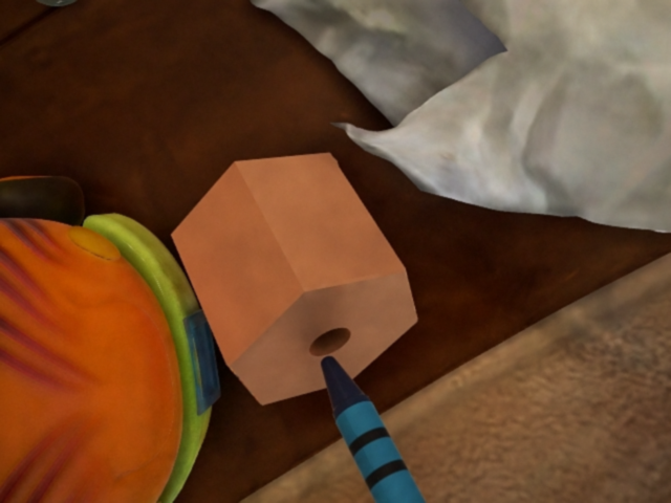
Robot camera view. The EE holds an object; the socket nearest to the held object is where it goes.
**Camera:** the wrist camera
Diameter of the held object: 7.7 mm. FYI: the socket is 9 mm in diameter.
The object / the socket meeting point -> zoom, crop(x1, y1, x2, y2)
crop(170, 260, 410, 500)
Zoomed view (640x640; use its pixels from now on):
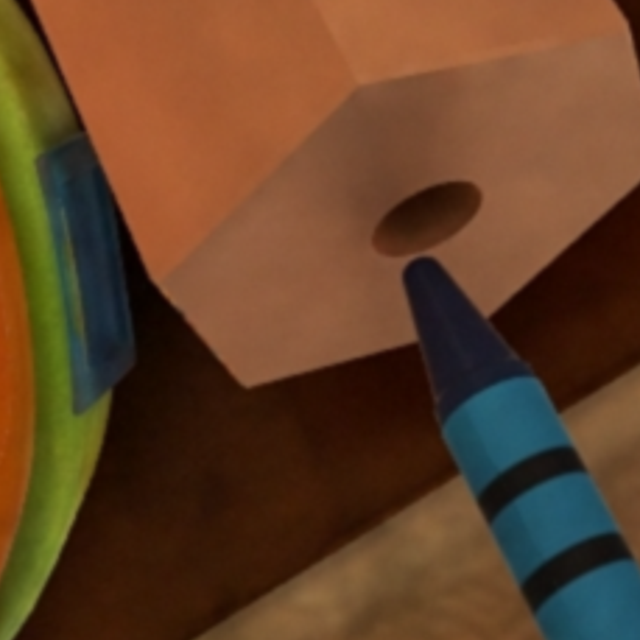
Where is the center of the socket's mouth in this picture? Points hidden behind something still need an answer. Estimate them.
(427, 219)
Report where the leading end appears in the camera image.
(415, 262)
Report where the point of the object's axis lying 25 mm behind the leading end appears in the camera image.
(575, 571)
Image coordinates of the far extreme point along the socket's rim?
(440, 244)
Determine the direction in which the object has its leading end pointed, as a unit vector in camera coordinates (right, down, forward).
[-0.43, -0.73, 0.53]
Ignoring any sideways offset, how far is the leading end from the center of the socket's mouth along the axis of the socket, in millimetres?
2.5 mm
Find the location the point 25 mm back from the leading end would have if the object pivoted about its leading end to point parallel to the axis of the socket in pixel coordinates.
(576, 568)
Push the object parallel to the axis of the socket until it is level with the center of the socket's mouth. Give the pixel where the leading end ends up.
(401, 235)
